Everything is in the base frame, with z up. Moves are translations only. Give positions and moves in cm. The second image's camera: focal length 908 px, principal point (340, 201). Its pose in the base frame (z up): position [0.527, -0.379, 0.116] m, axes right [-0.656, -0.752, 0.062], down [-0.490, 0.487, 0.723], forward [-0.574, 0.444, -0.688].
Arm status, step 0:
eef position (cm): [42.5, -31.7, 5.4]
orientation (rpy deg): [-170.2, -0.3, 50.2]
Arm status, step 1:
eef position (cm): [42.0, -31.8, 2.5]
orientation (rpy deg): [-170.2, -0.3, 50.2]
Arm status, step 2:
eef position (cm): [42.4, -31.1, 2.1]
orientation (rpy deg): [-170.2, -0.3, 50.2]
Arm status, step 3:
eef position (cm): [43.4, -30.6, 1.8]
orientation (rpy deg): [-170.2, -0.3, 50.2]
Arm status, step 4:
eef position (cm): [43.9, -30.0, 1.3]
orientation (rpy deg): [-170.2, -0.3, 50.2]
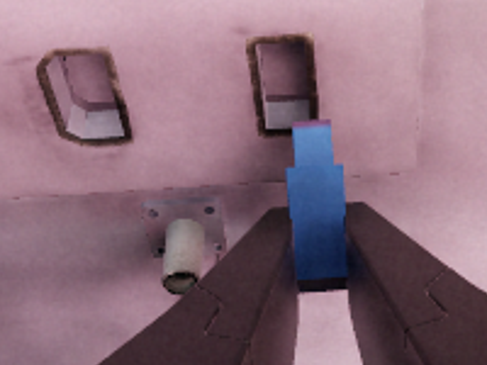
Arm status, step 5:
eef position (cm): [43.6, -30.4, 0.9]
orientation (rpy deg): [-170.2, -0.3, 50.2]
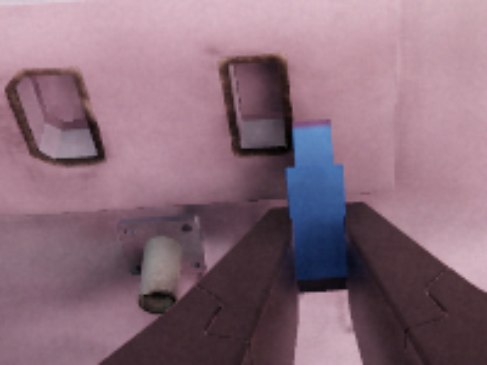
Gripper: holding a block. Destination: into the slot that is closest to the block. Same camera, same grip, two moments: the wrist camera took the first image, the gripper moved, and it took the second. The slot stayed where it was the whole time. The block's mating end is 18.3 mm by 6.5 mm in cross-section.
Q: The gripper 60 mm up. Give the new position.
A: [43.6, -30.4, 6.9]
